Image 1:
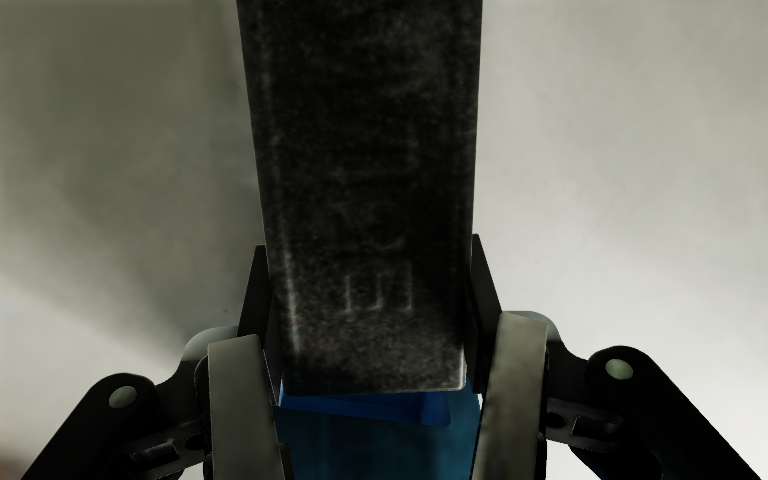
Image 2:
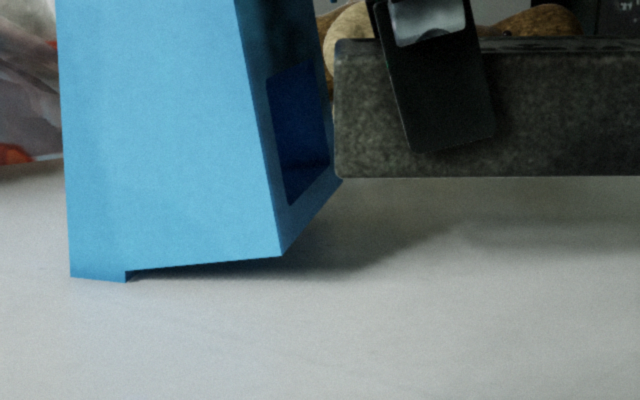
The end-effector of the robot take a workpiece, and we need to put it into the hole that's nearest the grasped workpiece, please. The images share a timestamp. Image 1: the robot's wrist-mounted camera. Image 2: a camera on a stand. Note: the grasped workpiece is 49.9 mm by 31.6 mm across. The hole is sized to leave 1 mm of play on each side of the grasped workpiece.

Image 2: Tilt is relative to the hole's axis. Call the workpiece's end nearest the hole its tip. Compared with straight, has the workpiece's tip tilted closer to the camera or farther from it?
Closer to the camera.
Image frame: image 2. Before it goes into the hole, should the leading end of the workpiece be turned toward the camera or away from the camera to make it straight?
away
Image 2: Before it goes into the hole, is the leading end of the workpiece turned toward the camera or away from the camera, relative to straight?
toward
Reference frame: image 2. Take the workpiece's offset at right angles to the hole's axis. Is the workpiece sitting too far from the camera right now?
No
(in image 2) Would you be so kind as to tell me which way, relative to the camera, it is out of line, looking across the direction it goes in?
Toward the camera
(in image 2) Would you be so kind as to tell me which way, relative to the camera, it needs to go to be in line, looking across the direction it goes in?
Away from the camera
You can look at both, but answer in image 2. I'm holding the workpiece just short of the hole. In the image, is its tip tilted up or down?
Up
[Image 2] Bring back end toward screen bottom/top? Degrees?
Toward screen top, 7°
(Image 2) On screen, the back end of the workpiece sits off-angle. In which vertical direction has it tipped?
Down
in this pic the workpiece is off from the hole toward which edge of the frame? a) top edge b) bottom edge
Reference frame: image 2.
a
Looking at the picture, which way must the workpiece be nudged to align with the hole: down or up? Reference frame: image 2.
Down
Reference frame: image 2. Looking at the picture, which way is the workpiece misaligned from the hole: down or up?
Up
